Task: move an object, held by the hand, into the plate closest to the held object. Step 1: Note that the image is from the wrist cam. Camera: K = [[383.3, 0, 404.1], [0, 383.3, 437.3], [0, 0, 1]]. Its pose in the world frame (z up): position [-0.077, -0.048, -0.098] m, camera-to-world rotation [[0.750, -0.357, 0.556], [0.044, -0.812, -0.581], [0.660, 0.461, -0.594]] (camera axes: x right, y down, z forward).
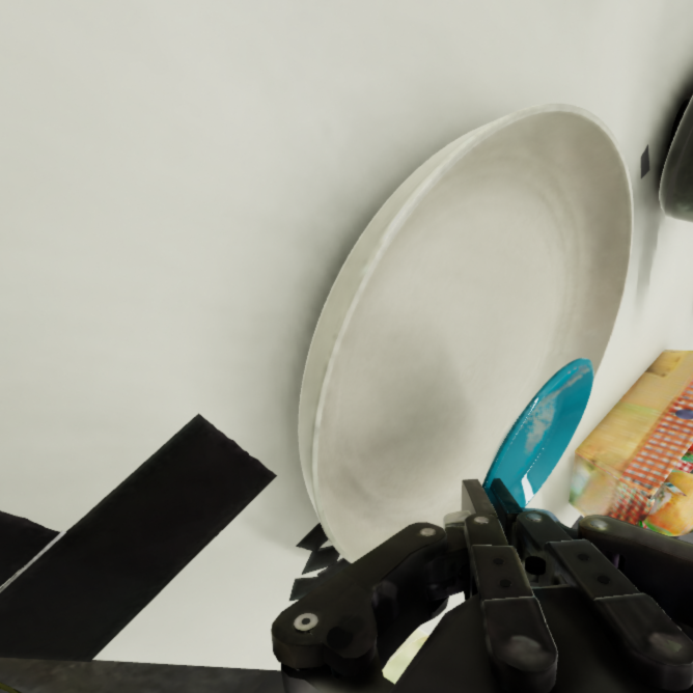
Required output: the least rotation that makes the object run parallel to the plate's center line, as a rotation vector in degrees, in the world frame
[-4, -3, 0]
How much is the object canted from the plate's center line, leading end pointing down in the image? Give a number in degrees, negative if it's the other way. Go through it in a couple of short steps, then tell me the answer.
Leading end at [520, 442]
10 mm back along its center line: [537, 452]
If it were straight, that would be at [537, 451]
The difference has a component of 0.4 px down in the image
At about 2.03 px/mm, that's 0.4 / 2.03 = 0.2 mm
Its rear end leans asin(0.2 / 10) = 1° that way, so its leading end points up in the image
Answer: -1
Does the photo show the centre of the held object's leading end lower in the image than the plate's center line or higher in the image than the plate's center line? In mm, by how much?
lower, 19.4 mm
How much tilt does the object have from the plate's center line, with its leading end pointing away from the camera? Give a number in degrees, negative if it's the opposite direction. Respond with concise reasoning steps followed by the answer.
If it were straight, the object would be seen about 68° from end-on
It's seen about 73° from end-on
Its rear end leans 73 - 68 = 5° farther from the camera, so its leading end points closer to the camera
Answer: -5
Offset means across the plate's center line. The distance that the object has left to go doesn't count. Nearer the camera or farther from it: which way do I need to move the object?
Farther from it.
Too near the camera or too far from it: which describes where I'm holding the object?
Too near the camera.
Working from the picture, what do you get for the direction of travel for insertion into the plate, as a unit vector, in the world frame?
[0.00, 0.00, -1.00]
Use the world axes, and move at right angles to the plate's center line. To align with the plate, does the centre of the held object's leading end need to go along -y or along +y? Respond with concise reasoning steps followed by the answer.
Move down in the image ≈ -19.4 mm, along [-0.55, -0.83, 0.00]
Move farther from the camera ≈ 13.6 mm, along [0.83, -0.55, 0.00]
y: -19.4 × -0.83 + 13.6 × -0.55 = 8.6 mm
Answer: +y
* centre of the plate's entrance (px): [508, 394]
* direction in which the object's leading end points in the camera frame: [-0.70, -0.49, 0.52]
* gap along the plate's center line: 25.8 mm
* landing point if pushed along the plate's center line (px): [481, 420]
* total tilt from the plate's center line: 5 degrees
